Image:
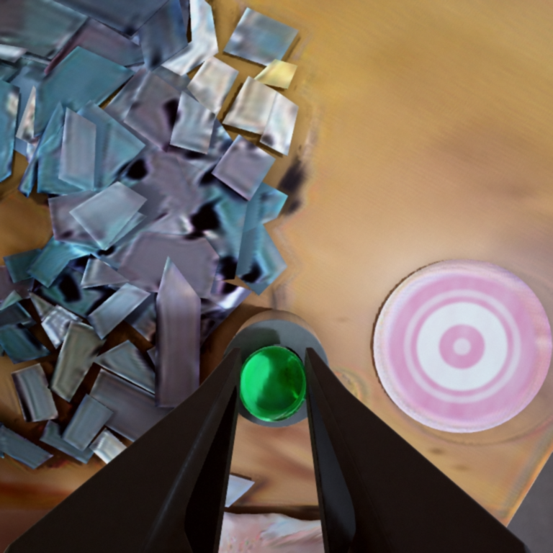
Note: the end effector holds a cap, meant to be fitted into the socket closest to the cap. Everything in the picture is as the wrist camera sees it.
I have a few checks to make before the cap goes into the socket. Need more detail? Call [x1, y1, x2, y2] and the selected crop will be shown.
[180, 310, 330, 460]
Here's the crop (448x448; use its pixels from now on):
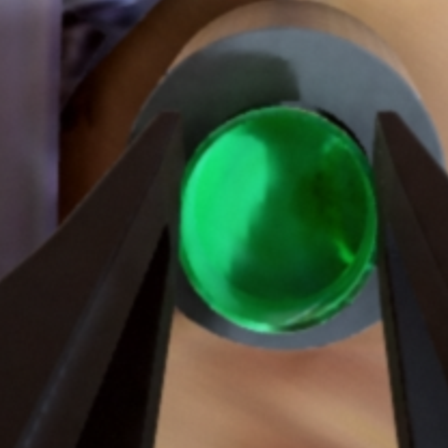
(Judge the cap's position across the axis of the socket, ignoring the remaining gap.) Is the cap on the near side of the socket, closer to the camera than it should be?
Yes
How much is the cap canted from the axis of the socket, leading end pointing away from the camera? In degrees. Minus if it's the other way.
15
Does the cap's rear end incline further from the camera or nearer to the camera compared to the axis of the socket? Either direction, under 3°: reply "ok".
Nearer
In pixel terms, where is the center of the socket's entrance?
(283, 190)
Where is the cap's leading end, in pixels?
(280, 204)
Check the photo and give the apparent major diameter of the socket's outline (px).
183 px
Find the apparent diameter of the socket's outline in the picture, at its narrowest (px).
179 px
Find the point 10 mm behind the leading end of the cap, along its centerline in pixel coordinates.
(278, 216)
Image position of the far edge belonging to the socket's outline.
(276, 280)
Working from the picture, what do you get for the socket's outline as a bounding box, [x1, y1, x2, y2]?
[192, 100, 374, 280]
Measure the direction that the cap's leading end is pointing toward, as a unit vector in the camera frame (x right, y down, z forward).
[0.02, 0.23, 0.97]
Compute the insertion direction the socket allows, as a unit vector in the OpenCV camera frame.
[0.03, -0.03, 1.00]
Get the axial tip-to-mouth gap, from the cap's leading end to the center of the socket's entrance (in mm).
10.7 mm
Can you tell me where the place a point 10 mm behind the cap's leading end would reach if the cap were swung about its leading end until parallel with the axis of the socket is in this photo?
(278, 235)
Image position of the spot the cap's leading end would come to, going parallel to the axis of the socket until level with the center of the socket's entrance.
(283, 176)
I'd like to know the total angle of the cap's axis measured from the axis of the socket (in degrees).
15°
